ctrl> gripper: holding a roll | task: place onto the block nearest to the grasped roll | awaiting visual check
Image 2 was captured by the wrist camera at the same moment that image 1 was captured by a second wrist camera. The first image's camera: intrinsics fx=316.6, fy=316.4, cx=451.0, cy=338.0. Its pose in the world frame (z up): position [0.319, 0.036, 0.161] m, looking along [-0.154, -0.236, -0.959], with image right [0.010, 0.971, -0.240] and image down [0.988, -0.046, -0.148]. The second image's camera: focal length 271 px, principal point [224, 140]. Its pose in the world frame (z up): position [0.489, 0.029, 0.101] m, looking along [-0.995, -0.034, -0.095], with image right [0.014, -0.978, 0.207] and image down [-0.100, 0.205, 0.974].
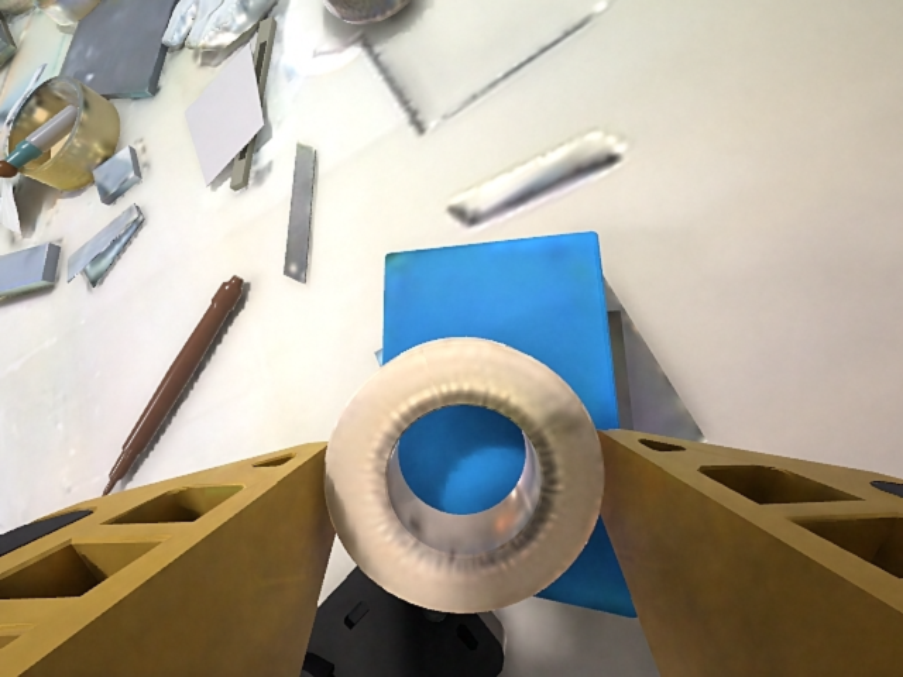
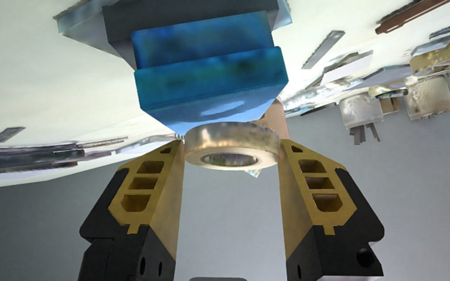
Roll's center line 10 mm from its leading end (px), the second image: [231, 155]
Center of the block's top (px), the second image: [218, 116]
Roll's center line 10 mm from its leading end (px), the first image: [463, 474]

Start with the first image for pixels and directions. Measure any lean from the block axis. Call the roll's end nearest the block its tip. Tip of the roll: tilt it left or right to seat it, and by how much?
Right by 14°

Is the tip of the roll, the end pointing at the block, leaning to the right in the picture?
No
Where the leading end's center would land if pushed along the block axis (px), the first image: [474, 441]

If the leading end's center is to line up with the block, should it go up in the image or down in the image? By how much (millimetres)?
10.1 mm up

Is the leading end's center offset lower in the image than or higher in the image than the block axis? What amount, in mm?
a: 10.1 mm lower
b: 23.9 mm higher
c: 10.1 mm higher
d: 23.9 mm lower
a
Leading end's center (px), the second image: [231, 138]
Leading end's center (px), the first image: [462, 453]
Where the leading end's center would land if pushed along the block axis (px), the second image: [226, 111]
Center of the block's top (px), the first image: [489, 405]

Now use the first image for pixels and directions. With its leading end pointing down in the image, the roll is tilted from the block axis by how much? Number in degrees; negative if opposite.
-12

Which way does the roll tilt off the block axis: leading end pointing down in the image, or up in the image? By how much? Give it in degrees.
12° up
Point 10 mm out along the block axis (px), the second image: [221, 132]

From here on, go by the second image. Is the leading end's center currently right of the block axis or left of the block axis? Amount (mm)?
5.2 mm right

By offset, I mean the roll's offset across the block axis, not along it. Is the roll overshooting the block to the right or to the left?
right

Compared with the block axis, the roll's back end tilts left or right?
Left

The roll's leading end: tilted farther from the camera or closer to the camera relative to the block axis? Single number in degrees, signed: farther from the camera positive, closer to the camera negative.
13

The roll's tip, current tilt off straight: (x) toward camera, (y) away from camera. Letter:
y
